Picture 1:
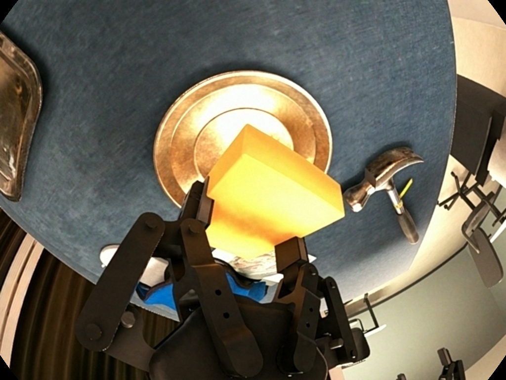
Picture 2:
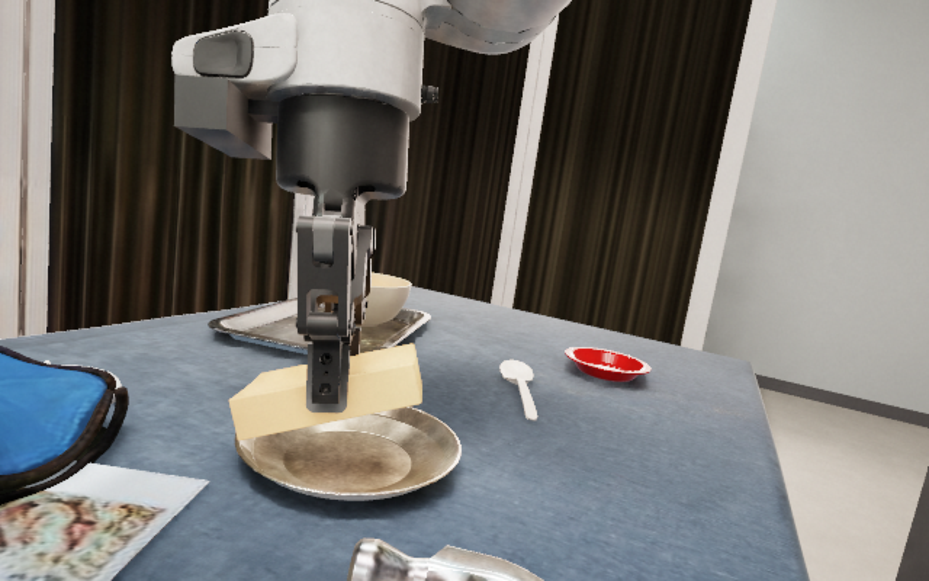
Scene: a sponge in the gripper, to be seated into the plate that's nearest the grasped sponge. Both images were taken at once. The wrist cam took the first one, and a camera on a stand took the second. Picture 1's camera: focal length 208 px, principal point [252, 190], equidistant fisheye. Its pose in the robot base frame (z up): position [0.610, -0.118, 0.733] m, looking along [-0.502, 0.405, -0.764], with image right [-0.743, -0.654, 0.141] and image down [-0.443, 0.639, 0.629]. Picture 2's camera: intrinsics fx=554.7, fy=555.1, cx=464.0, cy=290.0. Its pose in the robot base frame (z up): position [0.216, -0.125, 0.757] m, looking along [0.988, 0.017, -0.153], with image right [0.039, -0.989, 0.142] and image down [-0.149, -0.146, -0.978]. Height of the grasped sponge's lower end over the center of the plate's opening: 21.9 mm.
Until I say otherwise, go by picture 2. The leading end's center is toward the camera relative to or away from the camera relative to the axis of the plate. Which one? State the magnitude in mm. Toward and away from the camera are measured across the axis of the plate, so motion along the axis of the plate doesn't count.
toward, 6.3 mm

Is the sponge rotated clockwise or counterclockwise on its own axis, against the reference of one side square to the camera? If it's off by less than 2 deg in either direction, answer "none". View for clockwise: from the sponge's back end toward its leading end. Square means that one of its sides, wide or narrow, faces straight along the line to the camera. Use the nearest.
clockwise

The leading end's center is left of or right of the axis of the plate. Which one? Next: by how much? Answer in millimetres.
left, 10.4 mm

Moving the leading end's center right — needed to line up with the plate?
yes

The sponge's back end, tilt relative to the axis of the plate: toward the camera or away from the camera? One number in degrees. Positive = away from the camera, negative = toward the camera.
7.2

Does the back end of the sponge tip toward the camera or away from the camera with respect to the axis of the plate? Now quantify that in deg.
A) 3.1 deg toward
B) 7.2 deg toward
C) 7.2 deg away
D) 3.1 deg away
C

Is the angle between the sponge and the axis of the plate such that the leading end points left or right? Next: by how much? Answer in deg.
right, 17.5 deg

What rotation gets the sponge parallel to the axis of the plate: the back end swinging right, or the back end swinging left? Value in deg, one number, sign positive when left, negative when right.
-17.5

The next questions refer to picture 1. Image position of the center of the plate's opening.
[246, 166]

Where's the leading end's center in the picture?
[251, 198]

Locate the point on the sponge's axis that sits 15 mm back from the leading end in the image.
[248, 217]

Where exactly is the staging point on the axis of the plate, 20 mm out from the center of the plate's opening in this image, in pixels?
[250, 183]

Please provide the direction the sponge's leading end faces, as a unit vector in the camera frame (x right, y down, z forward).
[0.12, -0.77, 0.62]

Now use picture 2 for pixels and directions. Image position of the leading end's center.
[339, 405]

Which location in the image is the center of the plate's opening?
[353, 435]

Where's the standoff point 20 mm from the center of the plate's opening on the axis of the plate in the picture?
[356, 405]

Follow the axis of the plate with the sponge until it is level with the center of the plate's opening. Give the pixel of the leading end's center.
[335, 439]

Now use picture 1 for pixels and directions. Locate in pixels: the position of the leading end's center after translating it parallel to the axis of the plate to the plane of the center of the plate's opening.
[247, 180]
